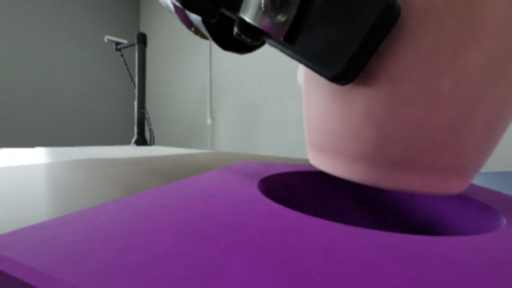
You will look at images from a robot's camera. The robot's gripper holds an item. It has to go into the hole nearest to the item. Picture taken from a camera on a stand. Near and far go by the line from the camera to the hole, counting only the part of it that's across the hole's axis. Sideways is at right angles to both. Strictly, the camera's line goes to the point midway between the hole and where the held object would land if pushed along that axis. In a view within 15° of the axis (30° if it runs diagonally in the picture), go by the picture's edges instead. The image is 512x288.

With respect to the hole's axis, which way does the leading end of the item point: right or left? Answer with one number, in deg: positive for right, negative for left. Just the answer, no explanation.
-7

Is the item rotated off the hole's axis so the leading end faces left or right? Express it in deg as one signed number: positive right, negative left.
-7

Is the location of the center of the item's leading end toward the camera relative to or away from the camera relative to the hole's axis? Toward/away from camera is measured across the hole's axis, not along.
Away

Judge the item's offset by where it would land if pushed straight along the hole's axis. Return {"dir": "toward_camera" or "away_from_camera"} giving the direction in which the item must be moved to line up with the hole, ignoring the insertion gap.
{"dir": "toward_camera"}

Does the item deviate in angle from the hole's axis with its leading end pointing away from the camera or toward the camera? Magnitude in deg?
Away, 3°

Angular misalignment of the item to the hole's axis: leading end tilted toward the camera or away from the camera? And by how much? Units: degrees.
Away, 3°
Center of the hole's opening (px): [351, 187]
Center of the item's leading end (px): [372, 171]
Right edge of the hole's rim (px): [489, 205]
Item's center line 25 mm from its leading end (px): [383, 111]
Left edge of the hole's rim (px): [266, 176]
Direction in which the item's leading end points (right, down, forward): [-0.09, 0.99, 0.14]
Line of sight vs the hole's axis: 77°
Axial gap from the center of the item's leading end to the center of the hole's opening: 0.0043 m
